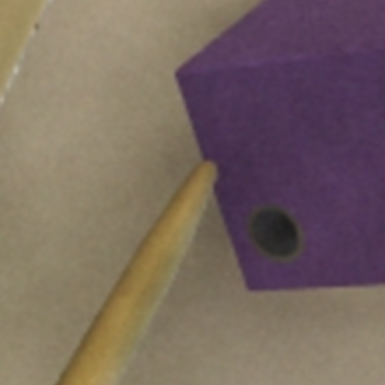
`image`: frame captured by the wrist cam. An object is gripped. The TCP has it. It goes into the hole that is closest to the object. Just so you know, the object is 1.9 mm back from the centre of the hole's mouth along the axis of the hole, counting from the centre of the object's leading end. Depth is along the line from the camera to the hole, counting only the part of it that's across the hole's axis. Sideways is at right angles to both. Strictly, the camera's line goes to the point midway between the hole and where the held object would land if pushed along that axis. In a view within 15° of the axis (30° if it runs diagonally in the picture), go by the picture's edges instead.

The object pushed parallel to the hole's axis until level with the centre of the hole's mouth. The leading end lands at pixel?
(218, 159)
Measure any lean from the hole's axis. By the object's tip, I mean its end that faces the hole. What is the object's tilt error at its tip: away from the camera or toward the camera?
The tip is off by 2° away from the camera.
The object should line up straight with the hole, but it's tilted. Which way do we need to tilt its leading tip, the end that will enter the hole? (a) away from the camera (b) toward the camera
b
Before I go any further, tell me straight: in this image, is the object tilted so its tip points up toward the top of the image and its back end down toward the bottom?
Yes
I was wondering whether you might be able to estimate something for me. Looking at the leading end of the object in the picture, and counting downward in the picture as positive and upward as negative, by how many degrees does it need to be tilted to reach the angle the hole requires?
+12°
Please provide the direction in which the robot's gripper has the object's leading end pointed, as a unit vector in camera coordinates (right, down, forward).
[0.27, -0.53, 0.80]
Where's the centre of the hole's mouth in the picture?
(275, 233)
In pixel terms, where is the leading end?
(208, 167)
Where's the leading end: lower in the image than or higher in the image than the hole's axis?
Higher
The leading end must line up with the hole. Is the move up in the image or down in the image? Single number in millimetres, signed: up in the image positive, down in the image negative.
-9.4
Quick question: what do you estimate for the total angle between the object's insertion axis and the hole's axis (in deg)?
12°
